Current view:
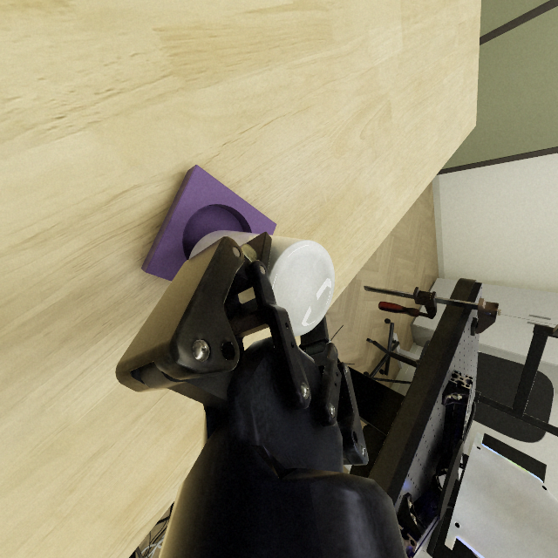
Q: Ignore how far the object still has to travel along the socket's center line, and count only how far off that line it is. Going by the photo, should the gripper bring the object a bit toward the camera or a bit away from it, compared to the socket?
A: A bit toward the camera, 6 mm.
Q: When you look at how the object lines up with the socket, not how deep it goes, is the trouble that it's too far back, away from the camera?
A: Yes
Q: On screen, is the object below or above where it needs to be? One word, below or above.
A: below
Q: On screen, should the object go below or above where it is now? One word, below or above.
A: above
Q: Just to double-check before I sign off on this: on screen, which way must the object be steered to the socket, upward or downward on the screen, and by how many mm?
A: Upward, 27 mm
